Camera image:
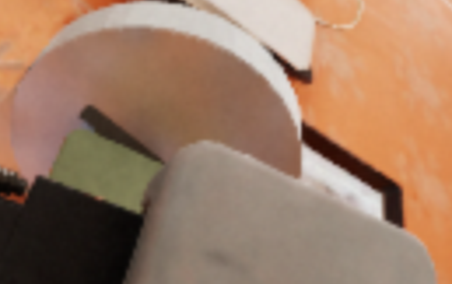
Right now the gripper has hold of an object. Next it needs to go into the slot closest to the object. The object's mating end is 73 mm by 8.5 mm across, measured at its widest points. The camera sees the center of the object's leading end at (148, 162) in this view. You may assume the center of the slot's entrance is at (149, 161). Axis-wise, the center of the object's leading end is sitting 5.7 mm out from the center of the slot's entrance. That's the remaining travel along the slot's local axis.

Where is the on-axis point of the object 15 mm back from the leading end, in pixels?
(140, 190)
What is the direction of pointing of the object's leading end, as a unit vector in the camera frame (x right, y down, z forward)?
[0.24, -0.73, 0.65]
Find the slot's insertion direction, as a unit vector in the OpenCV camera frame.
[0.19, -0.60, 0.78]
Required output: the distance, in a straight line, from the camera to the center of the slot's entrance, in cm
24.4 cm
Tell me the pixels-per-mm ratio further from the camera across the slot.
1.7
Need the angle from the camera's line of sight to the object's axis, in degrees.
52
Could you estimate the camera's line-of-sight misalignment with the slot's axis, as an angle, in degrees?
41
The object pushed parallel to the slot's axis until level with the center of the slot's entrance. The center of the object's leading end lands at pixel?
(151, 154)
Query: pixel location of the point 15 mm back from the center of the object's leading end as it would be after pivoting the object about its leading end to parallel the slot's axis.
(142, 186)
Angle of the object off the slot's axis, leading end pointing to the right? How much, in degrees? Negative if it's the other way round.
+1
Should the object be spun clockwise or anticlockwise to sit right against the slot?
clockwise
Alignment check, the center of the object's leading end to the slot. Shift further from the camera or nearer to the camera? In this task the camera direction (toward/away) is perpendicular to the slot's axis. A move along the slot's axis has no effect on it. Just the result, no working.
Further
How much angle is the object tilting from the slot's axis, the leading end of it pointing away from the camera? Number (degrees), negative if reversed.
-11
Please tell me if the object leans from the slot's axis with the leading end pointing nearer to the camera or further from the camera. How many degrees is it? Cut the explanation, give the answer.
11 deg nearer
